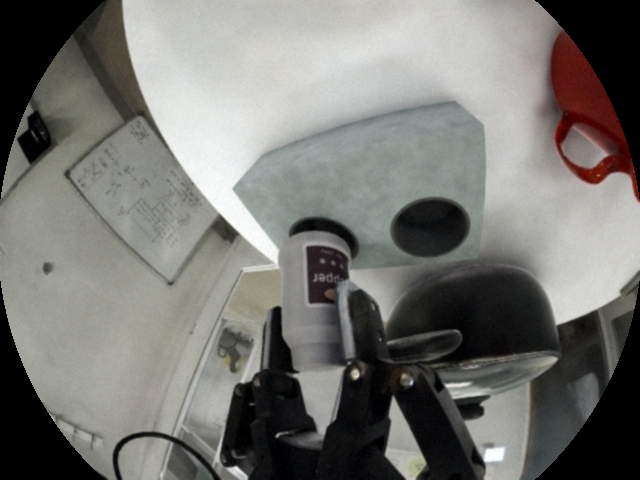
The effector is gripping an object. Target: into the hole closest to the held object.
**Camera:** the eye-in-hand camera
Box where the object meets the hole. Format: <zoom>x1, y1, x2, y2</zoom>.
<zoom>100, 90, 410, 400</zoom>
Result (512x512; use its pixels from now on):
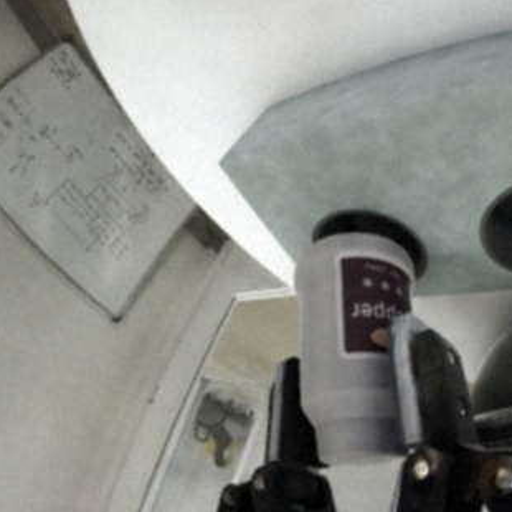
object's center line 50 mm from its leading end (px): (358, 399)
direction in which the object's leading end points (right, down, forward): [-0.04, -0.75, 0.66]
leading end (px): (353, 272)
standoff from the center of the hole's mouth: 15.9 mm
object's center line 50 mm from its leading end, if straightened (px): (314, 394)

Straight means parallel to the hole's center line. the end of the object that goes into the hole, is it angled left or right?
left

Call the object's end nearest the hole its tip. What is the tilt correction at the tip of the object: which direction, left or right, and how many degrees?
Right, 16°
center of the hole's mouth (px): (368, 254)

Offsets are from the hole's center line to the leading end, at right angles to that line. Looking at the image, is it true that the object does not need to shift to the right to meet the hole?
No

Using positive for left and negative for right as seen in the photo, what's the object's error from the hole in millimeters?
+3.5 mm
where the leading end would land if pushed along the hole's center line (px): (363, 242)

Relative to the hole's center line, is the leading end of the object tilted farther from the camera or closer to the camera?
farther

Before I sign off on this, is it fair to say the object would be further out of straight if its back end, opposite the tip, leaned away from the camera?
No

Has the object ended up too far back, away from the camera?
No
